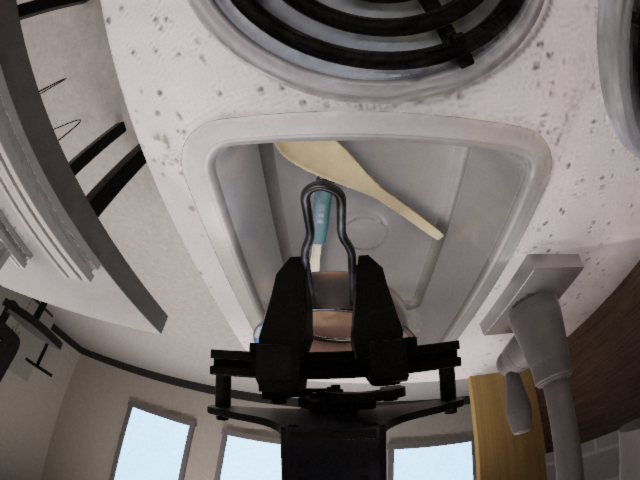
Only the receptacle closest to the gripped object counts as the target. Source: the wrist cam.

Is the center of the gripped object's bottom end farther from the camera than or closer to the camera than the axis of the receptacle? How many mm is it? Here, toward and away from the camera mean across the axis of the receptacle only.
9.7 mm closer
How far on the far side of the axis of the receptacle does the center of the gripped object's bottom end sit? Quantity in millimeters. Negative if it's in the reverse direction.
-9.7
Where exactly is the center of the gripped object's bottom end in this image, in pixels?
(336, 310)
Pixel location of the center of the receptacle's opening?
(364, 303)
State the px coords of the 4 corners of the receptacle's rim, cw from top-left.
(198, 146), (542, 155), (430, 363), (281, 360)
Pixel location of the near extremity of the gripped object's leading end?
(334, 268)
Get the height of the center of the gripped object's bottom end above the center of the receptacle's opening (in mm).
11.4
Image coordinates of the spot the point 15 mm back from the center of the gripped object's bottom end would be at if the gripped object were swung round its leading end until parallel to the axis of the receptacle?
(335, 330)
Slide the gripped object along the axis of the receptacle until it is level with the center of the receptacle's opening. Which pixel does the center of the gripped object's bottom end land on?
(337, 296)
